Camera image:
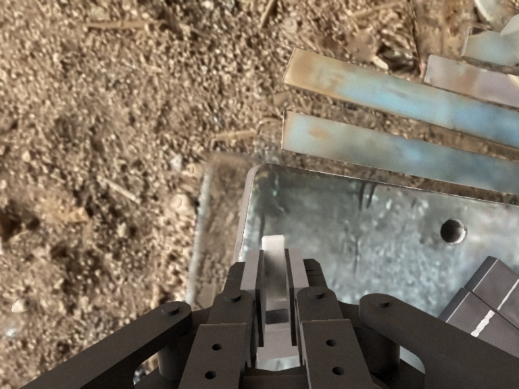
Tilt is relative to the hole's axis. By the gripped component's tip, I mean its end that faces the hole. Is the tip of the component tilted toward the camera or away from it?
toward
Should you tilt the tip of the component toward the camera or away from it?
away
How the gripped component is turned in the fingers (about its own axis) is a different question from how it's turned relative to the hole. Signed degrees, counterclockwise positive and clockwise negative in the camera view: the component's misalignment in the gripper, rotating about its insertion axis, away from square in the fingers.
5.1°
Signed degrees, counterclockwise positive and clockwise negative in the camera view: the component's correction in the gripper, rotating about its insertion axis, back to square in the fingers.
-5.1°
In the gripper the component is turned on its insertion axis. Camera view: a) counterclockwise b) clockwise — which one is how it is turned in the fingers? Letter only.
a
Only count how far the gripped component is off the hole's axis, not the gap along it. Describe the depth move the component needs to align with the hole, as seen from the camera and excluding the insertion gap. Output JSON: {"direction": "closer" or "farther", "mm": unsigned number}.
{"direction": "closer", "mm": 2.4}
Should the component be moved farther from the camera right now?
No
